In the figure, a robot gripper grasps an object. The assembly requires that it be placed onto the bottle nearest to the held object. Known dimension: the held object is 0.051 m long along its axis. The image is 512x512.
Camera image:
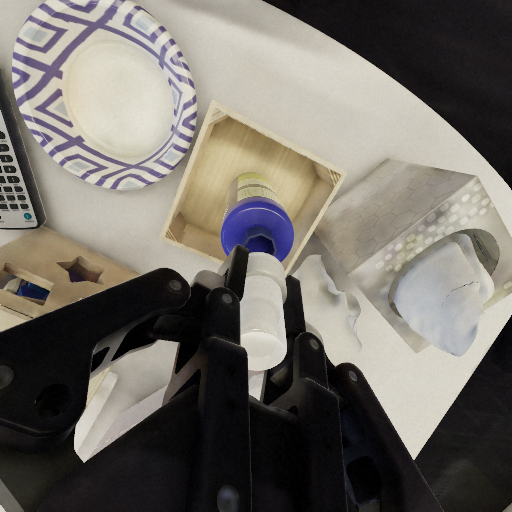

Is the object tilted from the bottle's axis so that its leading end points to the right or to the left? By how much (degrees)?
4.3 degrees right
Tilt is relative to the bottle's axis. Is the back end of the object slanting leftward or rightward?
It slants leftward.
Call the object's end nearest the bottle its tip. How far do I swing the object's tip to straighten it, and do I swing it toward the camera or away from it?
3.9°, away from the camera
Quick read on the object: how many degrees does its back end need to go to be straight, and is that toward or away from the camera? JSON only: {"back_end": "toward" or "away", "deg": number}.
{"back_end": "toward", "deg": 3.9}
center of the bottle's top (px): (259, 249)
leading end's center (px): (257, 275)
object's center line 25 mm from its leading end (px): (257, 306)
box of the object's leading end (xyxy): [231, 251, 284, 297]
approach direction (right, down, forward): [-0.05, -0.41, 0.91]
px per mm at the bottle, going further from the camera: 1.5
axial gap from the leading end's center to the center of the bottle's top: 33.9 mm
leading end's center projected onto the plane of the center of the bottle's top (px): (254, 249)
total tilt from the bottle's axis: 5.8 degrees
